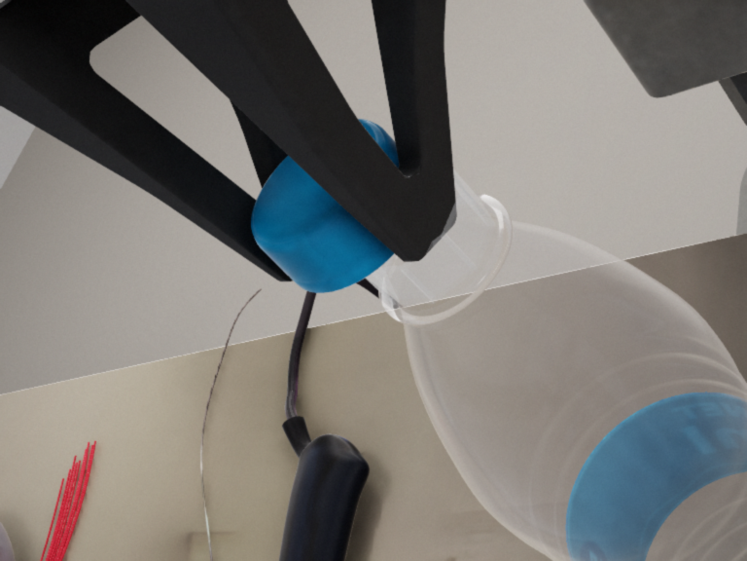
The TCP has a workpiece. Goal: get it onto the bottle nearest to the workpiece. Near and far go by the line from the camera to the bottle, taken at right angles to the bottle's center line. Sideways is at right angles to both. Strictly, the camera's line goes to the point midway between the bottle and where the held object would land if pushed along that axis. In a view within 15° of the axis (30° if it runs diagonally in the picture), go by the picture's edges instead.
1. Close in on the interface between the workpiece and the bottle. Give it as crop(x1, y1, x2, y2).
crop(280, 50, 620, 390)
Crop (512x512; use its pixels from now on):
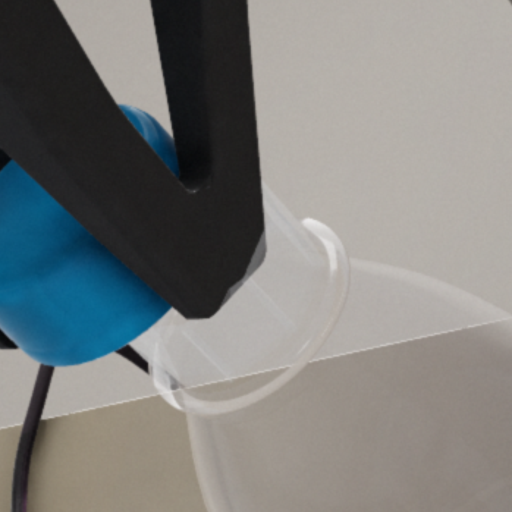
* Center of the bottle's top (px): (188, 255)
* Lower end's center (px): (117, 266)
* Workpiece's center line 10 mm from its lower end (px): (70, 217)
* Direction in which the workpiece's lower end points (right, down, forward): [0.58, 0.59, 0.55]
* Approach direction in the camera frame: [0.59, 0.57, 0.57]
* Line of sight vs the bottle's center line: 56°
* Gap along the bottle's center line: 2.1 mm
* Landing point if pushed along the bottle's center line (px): (127, 275)
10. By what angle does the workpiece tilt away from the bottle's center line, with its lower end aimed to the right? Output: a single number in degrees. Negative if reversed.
-1
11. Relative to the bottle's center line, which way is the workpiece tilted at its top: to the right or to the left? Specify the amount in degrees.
Right, 1°
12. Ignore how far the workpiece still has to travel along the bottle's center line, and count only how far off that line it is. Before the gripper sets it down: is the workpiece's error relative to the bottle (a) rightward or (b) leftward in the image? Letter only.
b
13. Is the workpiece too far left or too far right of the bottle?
left
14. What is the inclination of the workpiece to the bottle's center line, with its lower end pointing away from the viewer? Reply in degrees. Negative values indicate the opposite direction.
-1
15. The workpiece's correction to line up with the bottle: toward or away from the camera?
Toward
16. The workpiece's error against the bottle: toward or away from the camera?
Away
